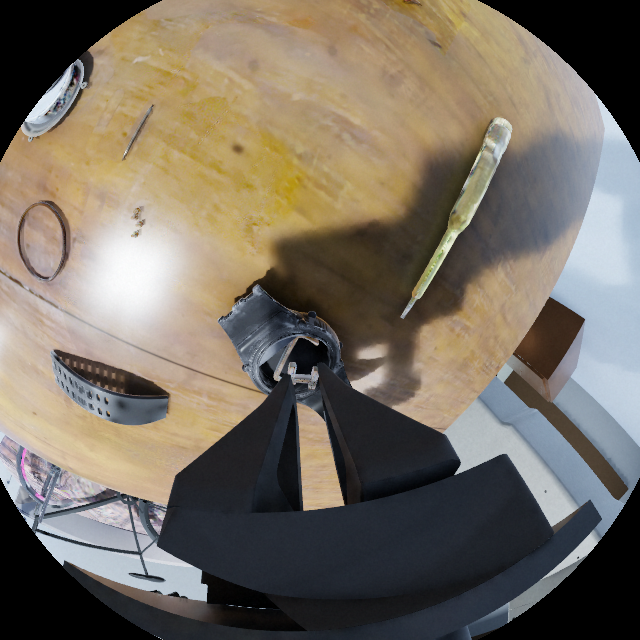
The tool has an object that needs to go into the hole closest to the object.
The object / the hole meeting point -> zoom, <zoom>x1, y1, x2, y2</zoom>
<zoom>240, 270, 400, 430</zoom>
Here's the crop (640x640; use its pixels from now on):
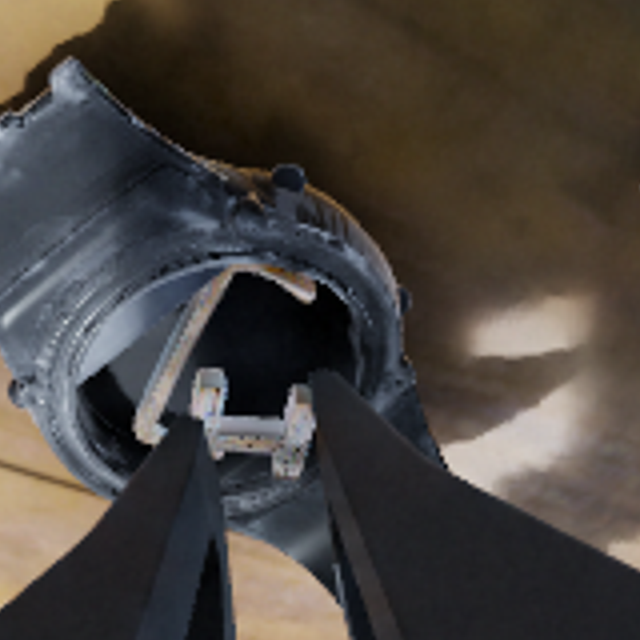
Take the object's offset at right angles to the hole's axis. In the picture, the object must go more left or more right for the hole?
More left
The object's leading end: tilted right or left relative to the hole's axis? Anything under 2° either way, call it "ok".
right
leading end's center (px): (249,416)
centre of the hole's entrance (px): (226,390)
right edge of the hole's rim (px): (367,343)
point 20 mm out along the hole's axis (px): (266,510)
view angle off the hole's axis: 42°
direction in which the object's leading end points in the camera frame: [-0.12, -0.50, 0.86]
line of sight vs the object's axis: 43°
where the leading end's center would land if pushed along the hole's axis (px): (239,387)
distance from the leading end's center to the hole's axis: 2 mm
